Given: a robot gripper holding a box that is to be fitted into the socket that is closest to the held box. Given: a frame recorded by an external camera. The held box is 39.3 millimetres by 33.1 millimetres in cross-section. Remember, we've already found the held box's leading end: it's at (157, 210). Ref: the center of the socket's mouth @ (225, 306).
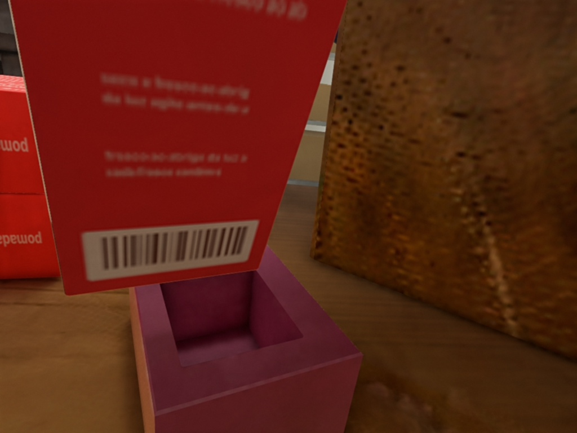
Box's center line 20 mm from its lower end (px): (162, 126)
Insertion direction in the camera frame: [-0.12, 0.92, 0.37]
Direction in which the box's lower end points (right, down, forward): [-0.27, 0.74, 0.61]
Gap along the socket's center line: 38 mm
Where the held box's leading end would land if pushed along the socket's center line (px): (159, 349)
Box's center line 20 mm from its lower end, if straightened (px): (156, 114)

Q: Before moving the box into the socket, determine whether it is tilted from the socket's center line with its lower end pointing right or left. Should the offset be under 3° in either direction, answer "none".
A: Left

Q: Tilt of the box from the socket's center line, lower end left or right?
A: Left

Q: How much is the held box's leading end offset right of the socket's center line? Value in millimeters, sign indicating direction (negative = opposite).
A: -17

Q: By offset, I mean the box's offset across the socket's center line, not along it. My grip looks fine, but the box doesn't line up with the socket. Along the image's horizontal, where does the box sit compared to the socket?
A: To the left of it.

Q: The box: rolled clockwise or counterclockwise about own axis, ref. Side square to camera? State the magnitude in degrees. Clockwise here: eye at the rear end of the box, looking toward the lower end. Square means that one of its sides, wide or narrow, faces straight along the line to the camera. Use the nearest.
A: 10° counterclockwise

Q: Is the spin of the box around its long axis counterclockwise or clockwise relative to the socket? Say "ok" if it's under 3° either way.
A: ok

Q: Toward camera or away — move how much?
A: 17 mm away from the camera.

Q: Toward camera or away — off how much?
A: 17 mm toward the camera.

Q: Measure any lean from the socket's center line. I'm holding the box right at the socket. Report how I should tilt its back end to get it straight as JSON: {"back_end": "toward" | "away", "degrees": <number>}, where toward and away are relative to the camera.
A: {"back_end": "away", "degrees": 19}
